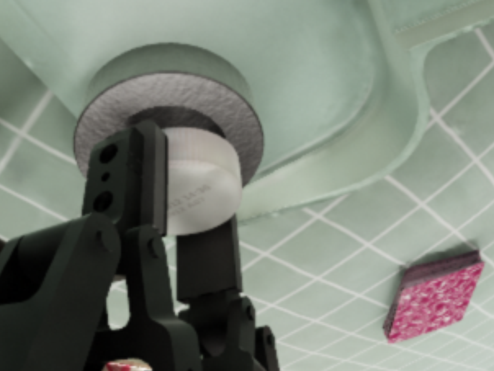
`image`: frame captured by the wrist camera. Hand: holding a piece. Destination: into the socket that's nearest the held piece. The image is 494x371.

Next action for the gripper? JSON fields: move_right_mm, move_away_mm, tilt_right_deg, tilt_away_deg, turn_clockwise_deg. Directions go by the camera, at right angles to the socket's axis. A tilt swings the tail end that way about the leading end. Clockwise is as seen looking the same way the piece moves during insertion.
{"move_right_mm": -3.5, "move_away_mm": 0.3, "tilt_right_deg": 0, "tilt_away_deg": -8, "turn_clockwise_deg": 0}
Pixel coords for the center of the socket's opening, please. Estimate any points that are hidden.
(168,154)
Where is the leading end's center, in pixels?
(178,167)
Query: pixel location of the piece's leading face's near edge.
(178,126)
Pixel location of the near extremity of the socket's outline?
(167,105)
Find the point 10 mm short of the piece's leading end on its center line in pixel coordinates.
(179,190)
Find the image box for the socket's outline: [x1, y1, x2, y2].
[109, 105, 228, 194]
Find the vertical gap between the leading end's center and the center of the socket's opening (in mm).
7 mm
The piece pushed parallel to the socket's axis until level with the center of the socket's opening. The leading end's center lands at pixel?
(178,153)
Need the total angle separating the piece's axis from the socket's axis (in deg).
8°
